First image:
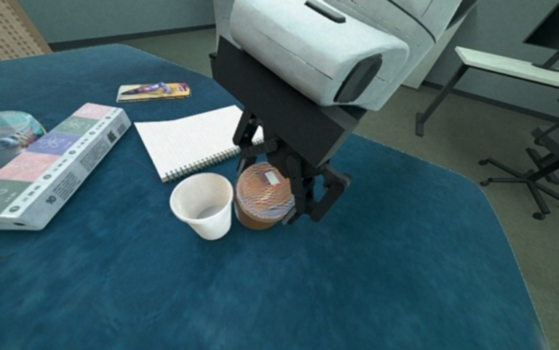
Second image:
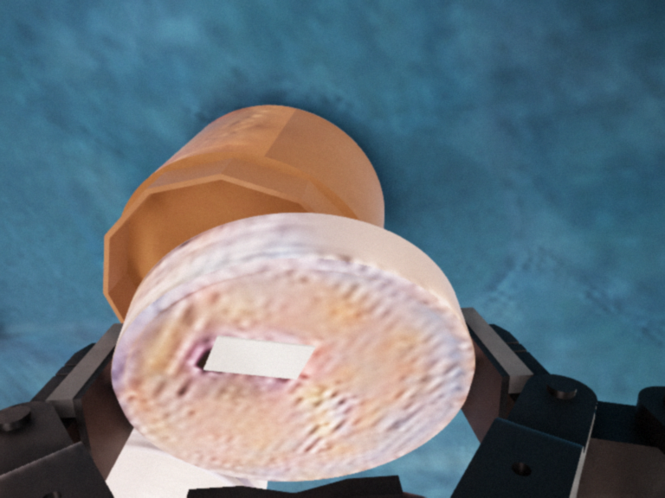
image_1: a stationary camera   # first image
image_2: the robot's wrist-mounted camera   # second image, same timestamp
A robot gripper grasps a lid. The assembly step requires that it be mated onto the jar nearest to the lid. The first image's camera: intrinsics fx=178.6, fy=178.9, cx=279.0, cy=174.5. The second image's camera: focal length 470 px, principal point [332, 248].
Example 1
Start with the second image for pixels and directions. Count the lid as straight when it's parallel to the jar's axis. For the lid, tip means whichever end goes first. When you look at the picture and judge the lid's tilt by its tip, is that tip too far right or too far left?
The tip is too far left.
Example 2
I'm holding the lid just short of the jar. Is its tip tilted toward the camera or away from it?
Toward the camera.
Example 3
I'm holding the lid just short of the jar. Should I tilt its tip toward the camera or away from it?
Away from the camera.
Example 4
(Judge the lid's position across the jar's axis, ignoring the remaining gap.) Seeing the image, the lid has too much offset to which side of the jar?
The right
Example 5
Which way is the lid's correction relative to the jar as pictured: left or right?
Left
